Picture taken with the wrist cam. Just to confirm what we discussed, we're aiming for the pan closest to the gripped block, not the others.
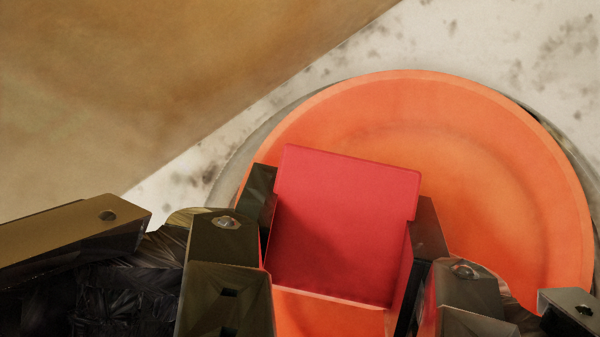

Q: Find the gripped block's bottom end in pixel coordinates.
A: (327, 238)
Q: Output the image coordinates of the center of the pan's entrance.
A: (402, 236)
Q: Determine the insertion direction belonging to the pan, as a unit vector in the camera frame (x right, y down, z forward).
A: [0.18, 0.26, 0.95]
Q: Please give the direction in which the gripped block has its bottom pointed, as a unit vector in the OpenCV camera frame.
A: [-0.05, 0.20, 0.98]
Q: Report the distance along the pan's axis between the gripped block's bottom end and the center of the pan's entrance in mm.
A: Hard to tell from nearly end-on: probably 0 to 8 mm. A look from the side would help.
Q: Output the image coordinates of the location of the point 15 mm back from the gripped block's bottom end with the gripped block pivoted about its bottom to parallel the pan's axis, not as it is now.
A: (317, 227)
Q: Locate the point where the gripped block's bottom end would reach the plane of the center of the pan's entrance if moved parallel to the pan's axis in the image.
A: (330, 242)
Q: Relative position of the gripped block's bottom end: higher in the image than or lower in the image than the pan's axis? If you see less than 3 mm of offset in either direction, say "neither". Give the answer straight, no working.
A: neither
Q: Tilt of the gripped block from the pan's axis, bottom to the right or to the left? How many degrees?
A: 13° left
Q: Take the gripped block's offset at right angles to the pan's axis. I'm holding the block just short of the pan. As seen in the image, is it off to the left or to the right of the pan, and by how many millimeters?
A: To the left, 18.1 mm
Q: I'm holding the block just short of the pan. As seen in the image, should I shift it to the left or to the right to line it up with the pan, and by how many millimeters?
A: To the right, 18.1 mm
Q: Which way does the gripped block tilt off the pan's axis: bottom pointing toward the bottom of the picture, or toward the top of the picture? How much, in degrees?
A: 4° up
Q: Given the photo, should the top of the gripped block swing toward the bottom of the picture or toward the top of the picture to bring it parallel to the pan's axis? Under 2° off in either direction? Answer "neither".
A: up
